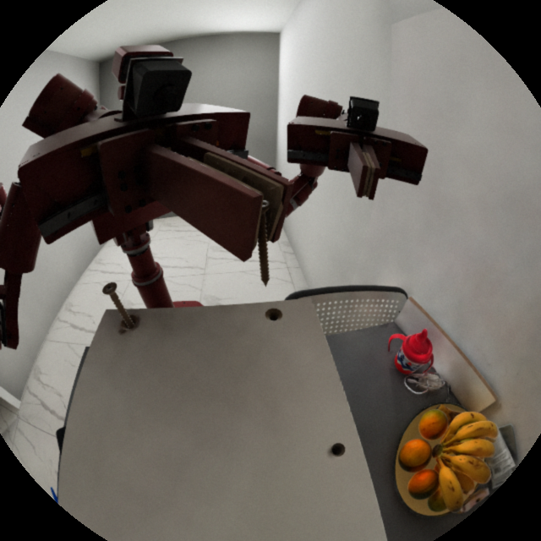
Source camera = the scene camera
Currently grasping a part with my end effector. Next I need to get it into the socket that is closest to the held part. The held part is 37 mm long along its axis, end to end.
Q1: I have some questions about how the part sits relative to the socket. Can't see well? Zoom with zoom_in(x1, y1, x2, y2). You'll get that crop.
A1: zoom_in(200, 240, 340, 380)
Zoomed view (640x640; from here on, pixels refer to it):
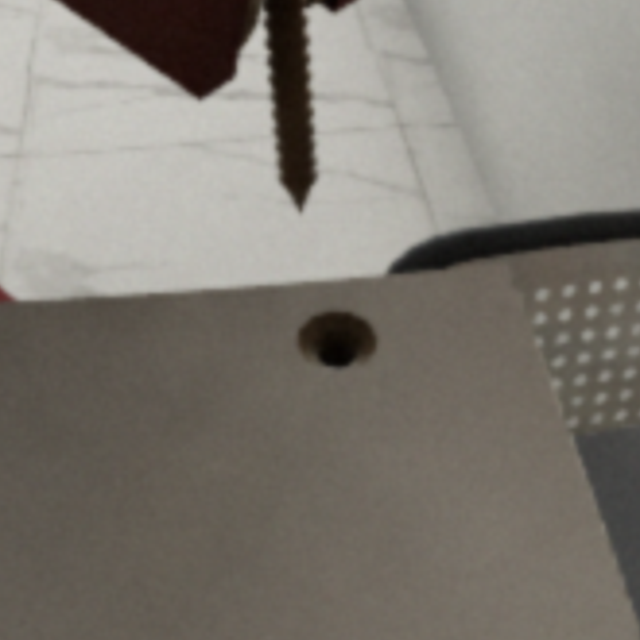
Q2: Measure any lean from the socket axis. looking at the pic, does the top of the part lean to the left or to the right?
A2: left
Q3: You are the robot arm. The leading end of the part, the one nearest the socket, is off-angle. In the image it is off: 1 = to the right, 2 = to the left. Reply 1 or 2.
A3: 1
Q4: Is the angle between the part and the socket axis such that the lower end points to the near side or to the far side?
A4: far side
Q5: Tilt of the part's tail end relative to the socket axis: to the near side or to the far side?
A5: near side
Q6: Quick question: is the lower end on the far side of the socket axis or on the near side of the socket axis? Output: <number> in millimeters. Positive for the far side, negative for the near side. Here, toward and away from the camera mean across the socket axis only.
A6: 3.7
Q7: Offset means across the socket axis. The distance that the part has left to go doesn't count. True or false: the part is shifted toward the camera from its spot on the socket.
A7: False
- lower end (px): (300, 214)
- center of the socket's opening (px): (337, 340)
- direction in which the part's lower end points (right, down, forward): [0.04, 0.75, 0.66]
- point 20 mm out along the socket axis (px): (344, 183)
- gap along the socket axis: 13.0 mm
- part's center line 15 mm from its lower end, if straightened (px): (302, 77)
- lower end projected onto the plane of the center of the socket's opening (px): (300, 311)
